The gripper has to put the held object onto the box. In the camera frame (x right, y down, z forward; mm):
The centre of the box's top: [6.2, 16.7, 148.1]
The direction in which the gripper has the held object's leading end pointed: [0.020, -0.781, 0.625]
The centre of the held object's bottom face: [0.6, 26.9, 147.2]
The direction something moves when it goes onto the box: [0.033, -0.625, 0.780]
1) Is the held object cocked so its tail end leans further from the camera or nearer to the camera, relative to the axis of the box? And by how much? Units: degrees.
Further, 12.6 deg

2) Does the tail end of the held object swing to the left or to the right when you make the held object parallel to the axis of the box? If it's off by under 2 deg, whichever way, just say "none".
none

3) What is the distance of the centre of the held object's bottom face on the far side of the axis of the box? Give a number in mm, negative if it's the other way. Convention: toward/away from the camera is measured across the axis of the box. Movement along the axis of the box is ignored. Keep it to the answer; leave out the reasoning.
7.3

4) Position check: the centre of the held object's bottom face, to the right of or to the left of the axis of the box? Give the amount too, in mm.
Left, 5.3 mm
